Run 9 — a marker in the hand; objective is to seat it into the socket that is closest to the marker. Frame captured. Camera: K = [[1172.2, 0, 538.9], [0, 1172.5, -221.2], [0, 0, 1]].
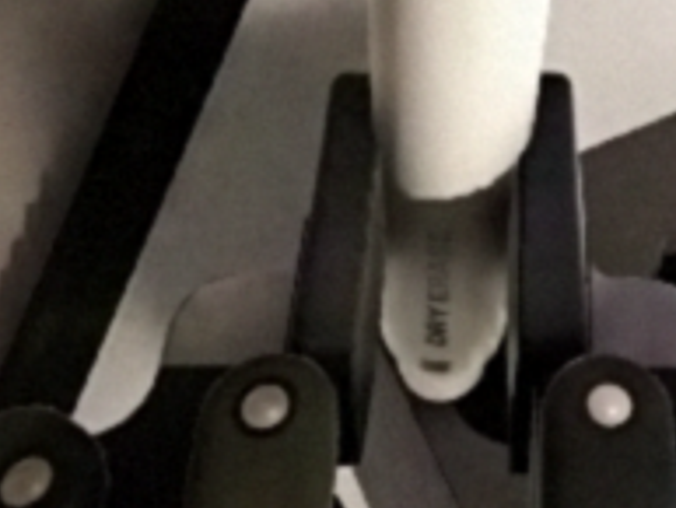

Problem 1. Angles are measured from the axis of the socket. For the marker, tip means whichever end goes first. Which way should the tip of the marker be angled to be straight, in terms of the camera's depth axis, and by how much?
Toward the camera, 10°
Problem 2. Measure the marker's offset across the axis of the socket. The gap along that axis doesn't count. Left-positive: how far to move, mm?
-11.8 mm
